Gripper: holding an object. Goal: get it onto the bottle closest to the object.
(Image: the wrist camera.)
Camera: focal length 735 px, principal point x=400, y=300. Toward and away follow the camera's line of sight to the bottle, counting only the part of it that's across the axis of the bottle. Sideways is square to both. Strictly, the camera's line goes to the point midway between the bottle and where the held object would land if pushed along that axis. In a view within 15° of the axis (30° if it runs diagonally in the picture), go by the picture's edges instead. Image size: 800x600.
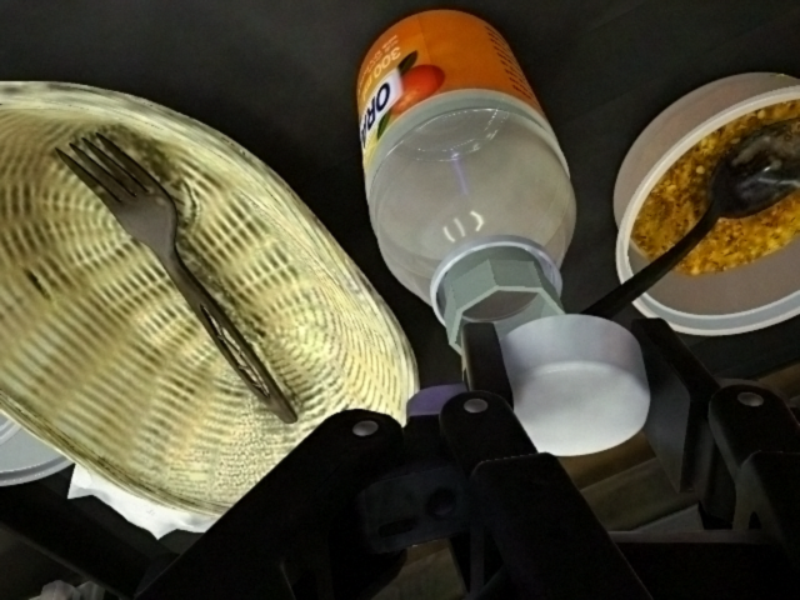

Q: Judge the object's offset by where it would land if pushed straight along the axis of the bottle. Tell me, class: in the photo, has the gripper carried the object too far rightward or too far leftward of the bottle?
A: It has carried it too far rightward.

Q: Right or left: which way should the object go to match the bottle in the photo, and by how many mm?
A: Left, 10 mm

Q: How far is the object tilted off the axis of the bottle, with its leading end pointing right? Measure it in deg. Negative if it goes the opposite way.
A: 11

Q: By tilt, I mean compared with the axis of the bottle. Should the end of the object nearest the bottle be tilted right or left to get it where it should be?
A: left

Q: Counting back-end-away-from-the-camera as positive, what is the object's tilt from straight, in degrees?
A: 3 degrees

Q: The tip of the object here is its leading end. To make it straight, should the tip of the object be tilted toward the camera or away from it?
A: The tip should be tilted 3° away from the camera.
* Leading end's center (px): x=564, y=364
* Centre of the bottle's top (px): x=507, y=329
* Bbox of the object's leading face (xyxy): [488, 313, 642, 408]
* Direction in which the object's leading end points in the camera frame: [0.06, -0.72, 0.69]
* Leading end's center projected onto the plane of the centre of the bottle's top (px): x=547, y=320
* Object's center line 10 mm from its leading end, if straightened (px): x=576, y=397
